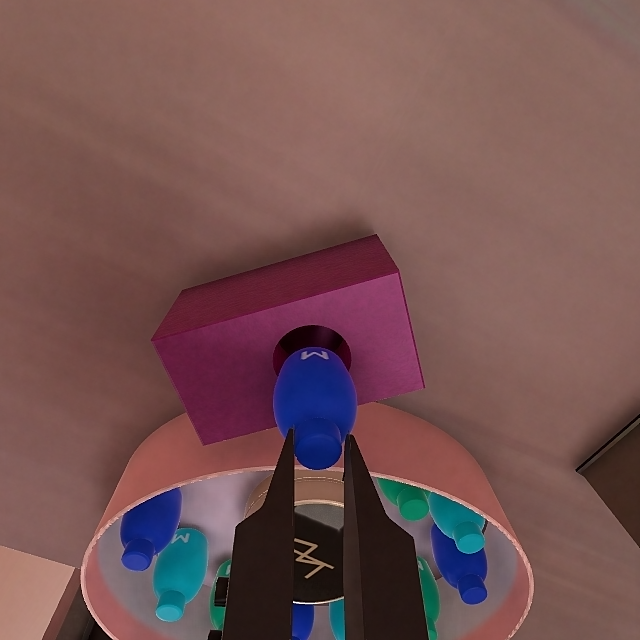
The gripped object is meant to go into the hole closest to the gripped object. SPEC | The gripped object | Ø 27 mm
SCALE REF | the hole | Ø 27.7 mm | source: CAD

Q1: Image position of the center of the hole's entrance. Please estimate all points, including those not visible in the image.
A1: (312, 360)
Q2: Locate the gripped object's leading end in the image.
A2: (313, 374)
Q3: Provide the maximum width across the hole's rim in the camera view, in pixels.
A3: 79
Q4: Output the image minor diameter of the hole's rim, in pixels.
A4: 68
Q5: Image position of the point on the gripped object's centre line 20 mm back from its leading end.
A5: (315, 407)
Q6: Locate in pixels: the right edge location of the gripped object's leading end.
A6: (346, 372)
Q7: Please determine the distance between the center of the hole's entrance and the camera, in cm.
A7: 16.4 cm
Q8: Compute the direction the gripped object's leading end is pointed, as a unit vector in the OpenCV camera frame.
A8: [-0.05, -0.42, 0.90]
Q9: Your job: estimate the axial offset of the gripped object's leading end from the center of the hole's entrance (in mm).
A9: 1
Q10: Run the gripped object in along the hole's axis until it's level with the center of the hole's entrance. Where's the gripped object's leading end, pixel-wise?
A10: (313, 372)
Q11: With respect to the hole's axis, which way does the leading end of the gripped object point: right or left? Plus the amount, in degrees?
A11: 0°
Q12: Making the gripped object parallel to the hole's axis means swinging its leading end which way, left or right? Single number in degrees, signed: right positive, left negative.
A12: 0
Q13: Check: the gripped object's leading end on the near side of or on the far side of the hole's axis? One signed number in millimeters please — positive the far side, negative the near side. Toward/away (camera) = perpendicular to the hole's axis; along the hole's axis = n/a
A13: 5
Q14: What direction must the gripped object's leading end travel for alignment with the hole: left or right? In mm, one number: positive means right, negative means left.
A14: 0
